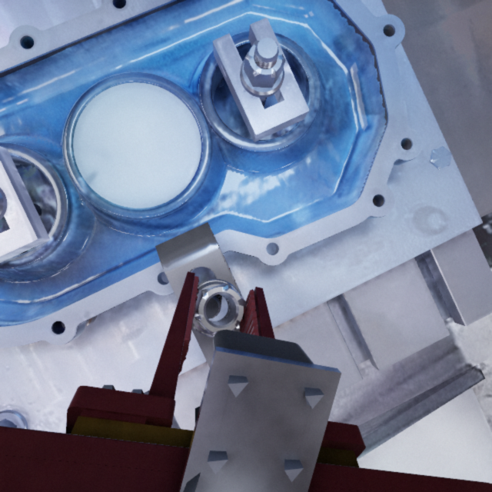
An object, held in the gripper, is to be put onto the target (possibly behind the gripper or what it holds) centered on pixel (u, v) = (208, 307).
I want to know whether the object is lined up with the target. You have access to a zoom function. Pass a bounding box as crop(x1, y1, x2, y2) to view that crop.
crop(180, 270, 280, 370)
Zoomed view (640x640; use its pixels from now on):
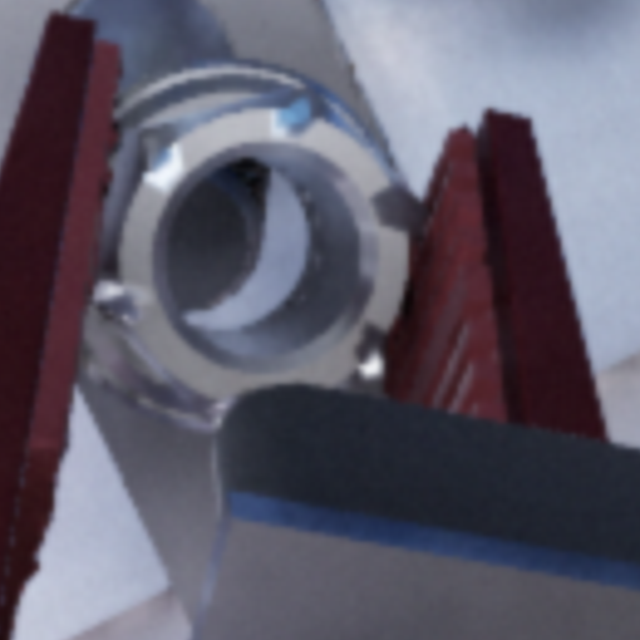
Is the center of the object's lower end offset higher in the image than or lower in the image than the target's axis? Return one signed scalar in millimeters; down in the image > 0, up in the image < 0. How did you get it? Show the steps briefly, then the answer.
Leading end at [223, 240], target at [182, 242]
Gap along the axis ≈ 10.9 mm
Pushed straight on, it lands at [227, 218]
Its miss has a component of 23.4 px up in the image
Scale that way ≈ 10.67 px/mm
Offset = 23.4 / 10.67 = 2.2 mm
Answer: -2.2
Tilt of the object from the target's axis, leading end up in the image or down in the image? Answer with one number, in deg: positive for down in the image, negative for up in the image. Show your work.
Leading end at [223, 240]
20 mm back along its center line: [256, 252]
If it were straight, that would be at [213, 290]
The difference has a component of 35.7 px up in the image
At about 12.74 px/mm, that's 35.7 / 12.74 = 2.8 mm
Its tail end leans asin(2.8 / 20) = 8° that way, so its leading end points down in the image
Answer: 8
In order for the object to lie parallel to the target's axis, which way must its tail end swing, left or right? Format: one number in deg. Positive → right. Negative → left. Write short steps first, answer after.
Leading end at [223, 240]
20 mm back along its center line: [256, 252]
If it were straight, that would be at [213, 290]
The difference has a component of 43.4 px right
At about 12.79 px/mm, that's 43.4 / 12.79 = 3.4 mm
Its tail end leans asin(3.4 / 20) = 10° that way, so its leading end points left
Answer: -10
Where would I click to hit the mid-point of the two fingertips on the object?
[260, 176]
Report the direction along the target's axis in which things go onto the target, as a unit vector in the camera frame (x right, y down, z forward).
[-0.06, 0.00, 1.00]
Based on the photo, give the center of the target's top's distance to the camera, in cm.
19.1 cm
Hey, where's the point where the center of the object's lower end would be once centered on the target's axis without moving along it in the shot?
[175, 266]
